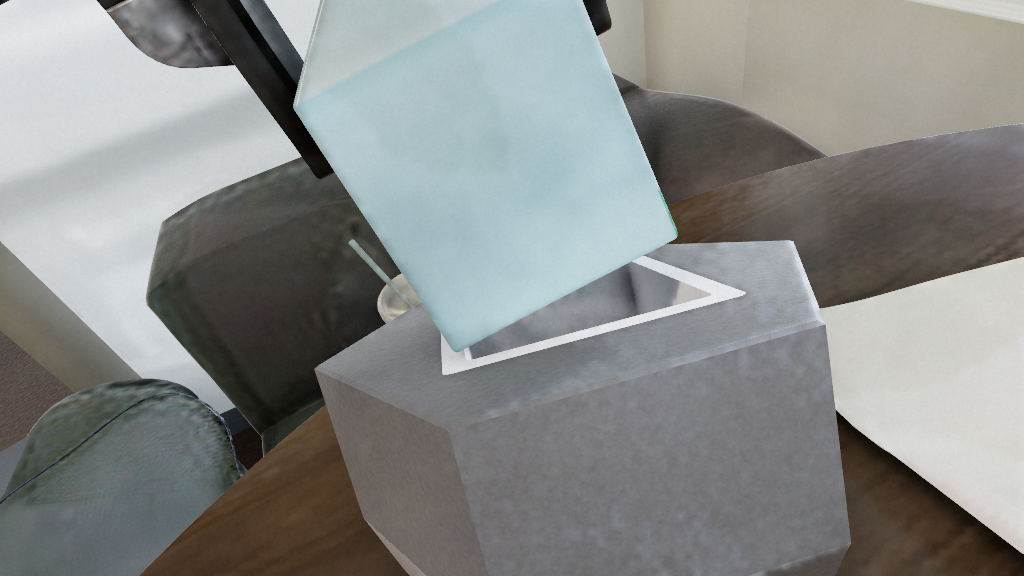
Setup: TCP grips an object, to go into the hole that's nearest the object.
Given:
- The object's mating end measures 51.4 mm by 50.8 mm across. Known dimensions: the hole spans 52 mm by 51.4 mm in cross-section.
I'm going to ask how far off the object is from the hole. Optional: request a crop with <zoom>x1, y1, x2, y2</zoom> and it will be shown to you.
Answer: <zoom>370, 0, 880, 510</zoom>
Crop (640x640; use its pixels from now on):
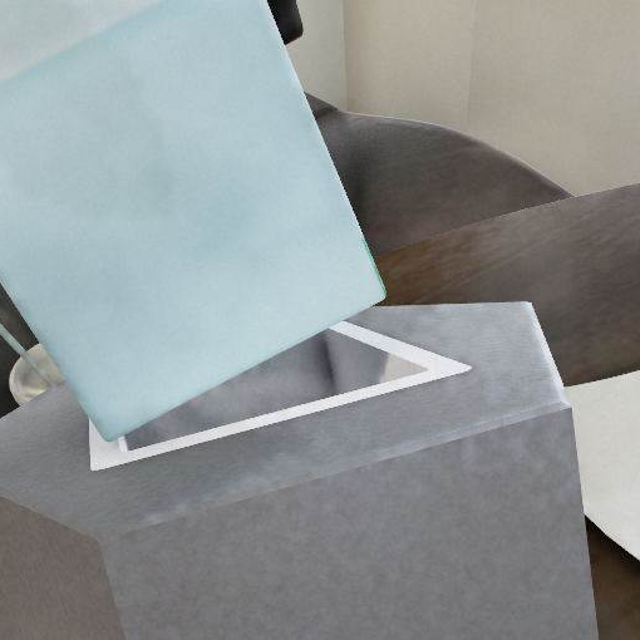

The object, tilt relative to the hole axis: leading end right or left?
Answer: right

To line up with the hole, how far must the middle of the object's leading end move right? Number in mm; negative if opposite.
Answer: 3.1

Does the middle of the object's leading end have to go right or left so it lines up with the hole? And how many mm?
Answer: right, 3.1 mm

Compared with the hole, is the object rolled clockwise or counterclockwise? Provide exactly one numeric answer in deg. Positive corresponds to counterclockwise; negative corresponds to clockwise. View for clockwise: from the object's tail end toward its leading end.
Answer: -1

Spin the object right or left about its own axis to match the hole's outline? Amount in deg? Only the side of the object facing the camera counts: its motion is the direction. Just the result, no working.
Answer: right, 1 degree

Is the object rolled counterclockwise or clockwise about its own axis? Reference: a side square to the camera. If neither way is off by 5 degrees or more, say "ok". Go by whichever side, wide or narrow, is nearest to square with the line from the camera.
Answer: ok

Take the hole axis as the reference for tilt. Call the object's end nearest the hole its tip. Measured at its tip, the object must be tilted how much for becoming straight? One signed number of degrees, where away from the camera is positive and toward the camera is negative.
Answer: -11°

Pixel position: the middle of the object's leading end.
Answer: x=214, y=329

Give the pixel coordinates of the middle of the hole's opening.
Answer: x=242, y=376

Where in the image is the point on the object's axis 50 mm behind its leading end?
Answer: x=83, y=75

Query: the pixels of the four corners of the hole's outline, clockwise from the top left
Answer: x=106, y=381, x=322, y=325, x=432, y=369, x=121, y=454

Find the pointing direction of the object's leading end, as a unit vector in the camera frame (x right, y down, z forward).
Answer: [0.45, 0.81, 0.37]

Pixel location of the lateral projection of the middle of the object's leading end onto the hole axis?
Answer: x=230, y=325

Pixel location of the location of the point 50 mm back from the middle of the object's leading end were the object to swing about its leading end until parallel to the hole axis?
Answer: x=152, y=54
